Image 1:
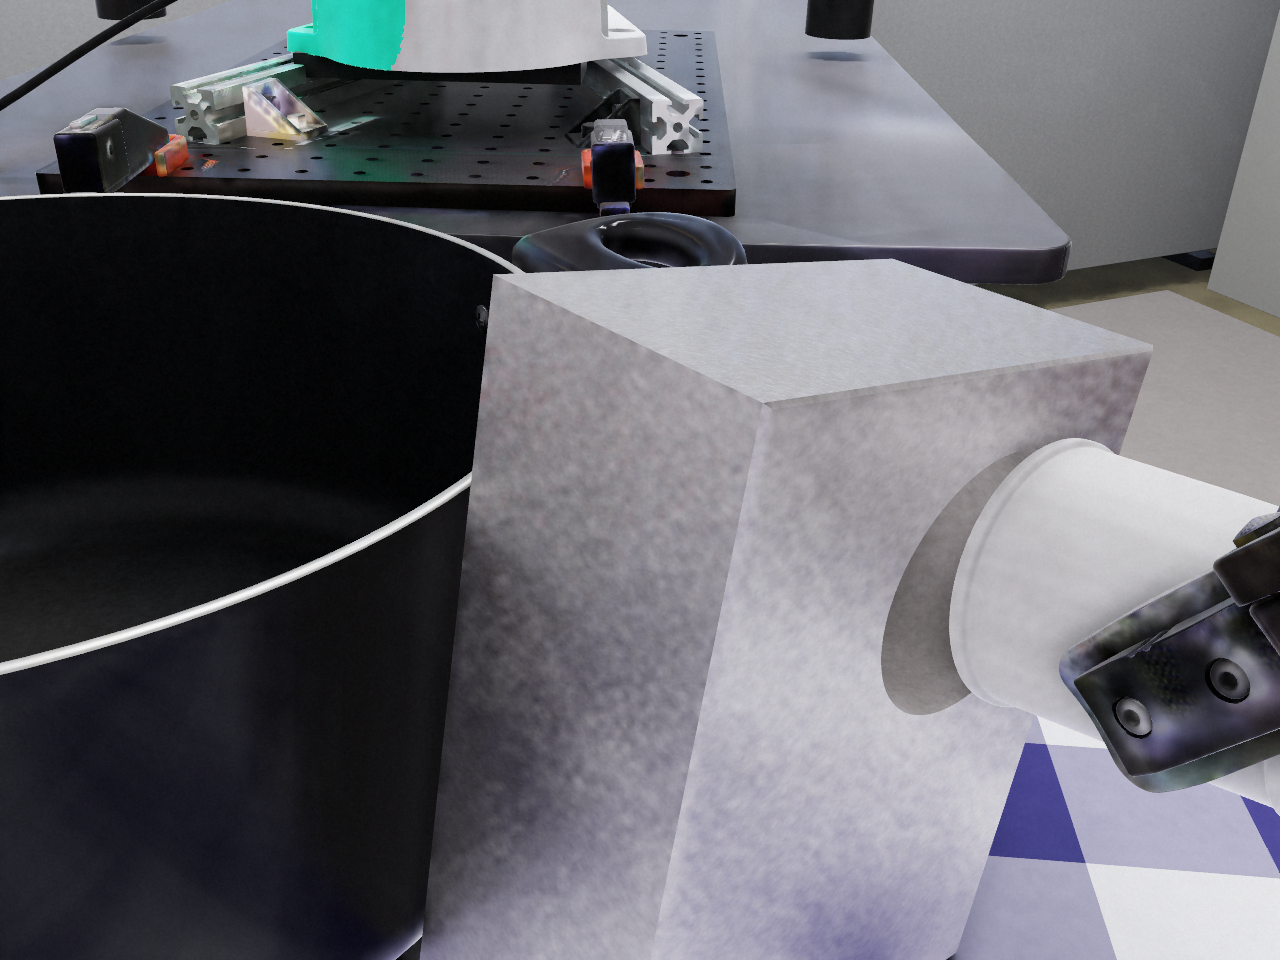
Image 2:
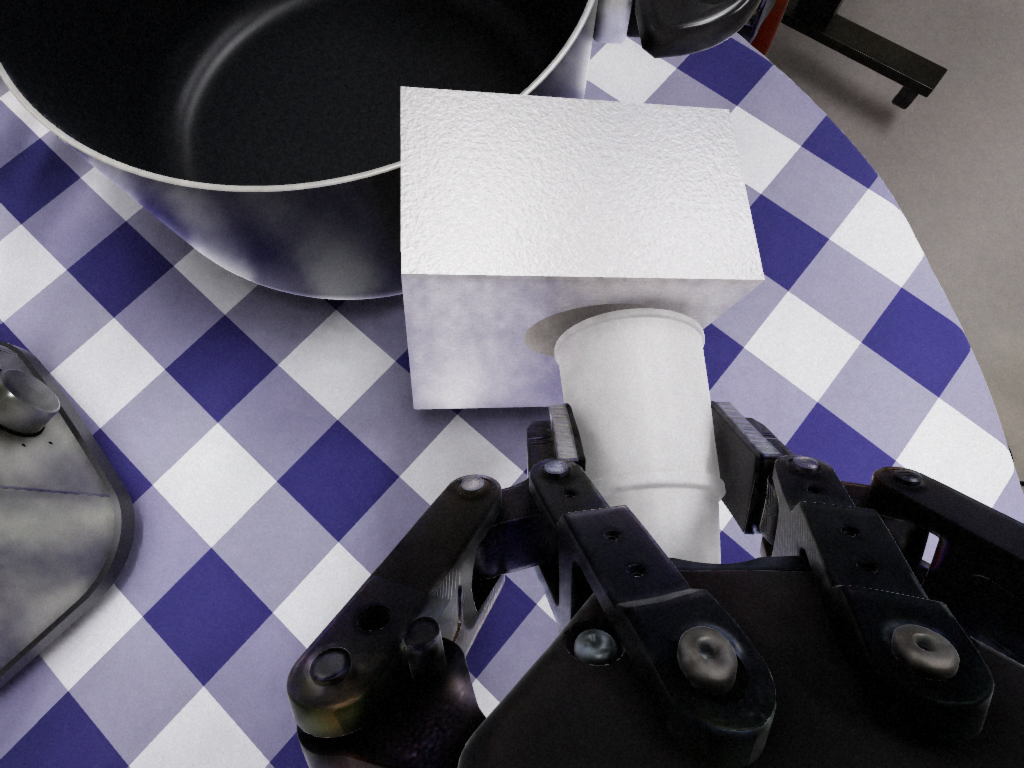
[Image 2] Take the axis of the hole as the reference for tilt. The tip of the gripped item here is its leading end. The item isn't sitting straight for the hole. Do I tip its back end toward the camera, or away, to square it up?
Away

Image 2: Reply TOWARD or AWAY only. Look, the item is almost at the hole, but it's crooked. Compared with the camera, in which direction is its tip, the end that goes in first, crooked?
AWAY

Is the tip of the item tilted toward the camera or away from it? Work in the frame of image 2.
away

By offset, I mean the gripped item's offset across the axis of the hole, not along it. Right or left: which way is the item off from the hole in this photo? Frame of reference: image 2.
It's off to the right.
